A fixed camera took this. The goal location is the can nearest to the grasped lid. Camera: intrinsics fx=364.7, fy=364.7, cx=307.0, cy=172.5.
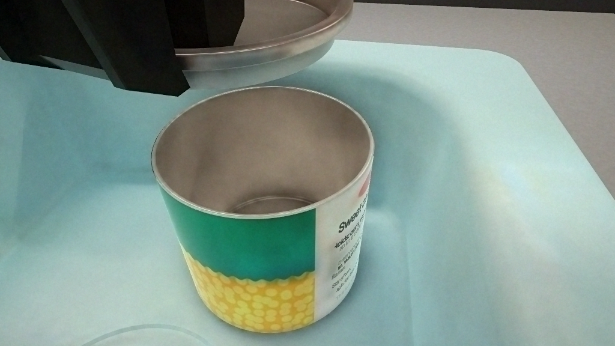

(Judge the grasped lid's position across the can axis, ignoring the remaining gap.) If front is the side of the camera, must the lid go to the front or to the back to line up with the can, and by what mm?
To the front, 9 mm.
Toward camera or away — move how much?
9 mm toward the camera.
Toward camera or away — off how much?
9 mm away from the camera.
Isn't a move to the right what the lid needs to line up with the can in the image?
Yes
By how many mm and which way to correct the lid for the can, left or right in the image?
7 mm right
